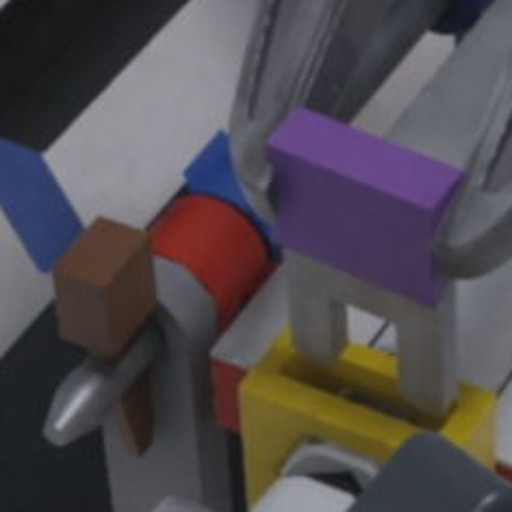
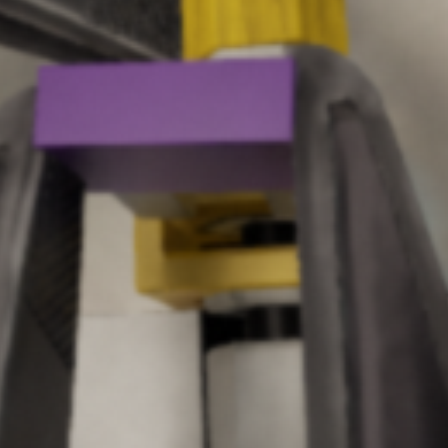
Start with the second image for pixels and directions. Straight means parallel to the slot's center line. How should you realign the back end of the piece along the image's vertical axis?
Tilt it down
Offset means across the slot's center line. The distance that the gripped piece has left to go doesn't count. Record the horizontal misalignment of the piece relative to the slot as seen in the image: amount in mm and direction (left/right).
2.0 mm left
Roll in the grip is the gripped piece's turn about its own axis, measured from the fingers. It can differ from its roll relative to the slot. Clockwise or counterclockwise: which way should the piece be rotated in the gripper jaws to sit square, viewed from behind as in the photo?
Counterclockwise
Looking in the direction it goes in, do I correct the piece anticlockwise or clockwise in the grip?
anticlockwise
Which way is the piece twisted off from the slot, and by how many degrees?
Clockwise, 3.4°
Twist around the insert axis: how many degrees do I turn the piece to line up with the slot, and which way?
3.4°, counterclockwise
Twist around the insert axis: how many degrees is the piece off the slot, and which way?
3.4°, clockwise
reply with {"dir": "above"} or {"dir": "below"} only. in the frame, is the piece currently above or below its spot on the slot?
{"dir": "above"}
